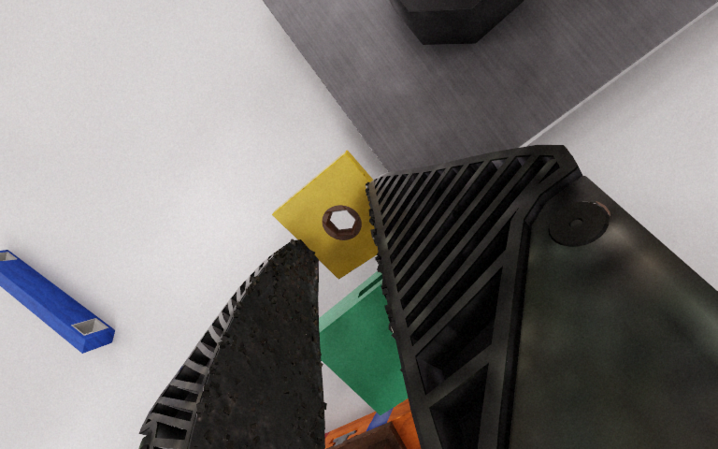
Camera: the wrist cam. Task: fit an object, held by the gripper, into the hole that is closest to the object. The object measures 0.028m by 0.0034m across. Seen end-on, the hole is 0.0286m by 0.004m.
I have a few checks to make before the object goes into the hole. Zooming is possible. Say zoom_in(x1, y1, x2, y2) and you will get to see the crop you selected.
zoom_in(250, 160, 480, 390)
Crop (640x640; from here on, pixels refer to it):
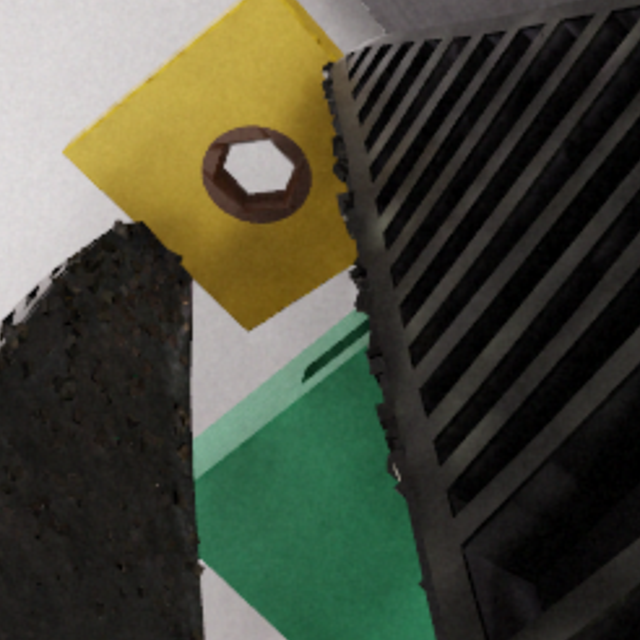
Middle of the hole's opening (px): [393, 304]
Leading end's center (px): [347, 261]
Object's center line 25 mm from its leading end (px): [183, 88]
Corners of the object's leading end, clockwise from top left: [252, 315], [456, 182], [457, 199], [247, 334]
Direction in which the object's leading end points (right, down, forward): [0.65, 0.69, 0.31]
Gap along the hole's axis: 8.8 mm
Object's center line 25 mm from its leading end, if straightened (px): [178, 88]
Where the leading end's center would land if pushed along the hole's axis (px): [404, 319]

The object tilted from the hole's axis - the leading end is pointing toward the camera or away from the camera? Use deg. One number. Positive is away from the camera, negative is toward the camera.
10

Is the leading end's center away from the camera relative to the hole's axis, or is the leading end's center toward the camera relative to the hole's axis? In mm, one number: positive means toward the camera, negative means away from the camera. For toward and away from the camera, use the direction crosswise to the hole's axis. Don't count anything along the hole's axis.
6.8

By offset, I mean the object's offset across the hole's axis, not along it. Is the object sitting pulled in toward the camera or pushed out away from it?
Pulled in toward the camera, 6.8 mm.

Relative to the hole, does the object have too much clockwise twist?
Yes.
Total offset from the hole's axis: 6.8 mm
